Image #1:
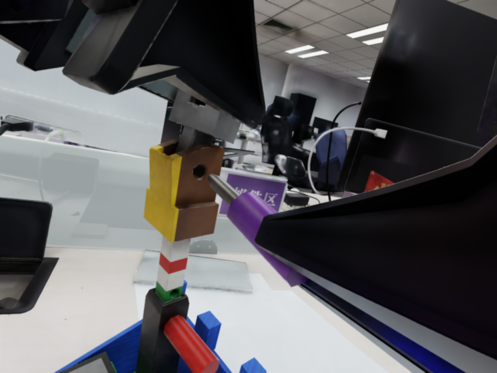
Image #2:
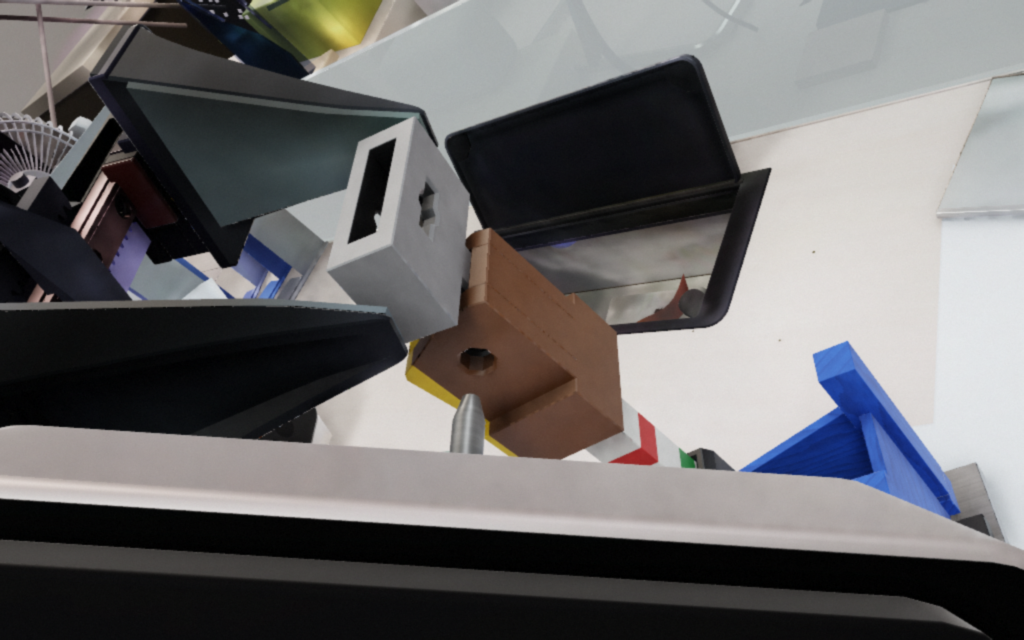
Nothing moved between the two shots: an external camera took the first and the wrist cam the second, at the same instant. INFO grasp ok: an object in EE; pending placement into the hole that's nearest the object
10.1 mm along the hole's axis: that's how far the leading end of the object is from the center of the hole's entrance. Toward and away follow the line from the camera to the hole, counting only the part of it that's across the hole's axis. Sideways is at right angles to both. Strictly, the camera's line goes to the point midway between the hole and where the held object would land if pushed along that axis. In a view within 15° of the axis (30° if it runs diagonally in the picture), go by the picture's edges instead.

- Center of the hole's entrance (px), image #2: (476, 361)
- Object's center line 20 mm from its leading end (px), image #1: (231, 196)
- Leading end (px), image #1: (210, 177)
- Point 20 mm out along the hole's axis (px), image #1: (223, 184)
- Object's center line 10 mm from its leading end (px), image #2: (467, 439)
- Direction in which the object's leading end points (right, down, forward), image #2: [0.05, -0.83, 0.55]
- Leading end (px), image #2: (471, 396)
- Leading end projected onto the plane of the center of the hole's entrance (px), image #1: (199, 171)
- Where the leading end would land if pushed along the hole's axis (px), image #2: (473, 361)

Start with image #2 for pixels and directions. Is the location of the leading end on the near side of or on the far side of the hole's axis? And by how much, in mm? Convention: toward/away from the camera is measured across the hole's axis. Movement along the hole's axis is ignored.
0.1 mm to the far side

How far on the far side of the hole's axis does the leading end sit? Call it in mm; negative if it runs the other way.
0.1

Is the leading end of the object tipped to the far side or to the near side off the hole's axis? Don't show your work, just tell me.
Near side
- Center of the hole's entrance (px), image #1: (199, 171)

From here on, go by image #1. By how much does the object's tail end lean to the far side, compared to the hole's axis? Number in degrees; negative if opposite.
-4.5

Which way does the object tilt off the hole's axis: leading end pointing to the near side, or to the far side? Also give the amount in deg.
4.5° to the far side
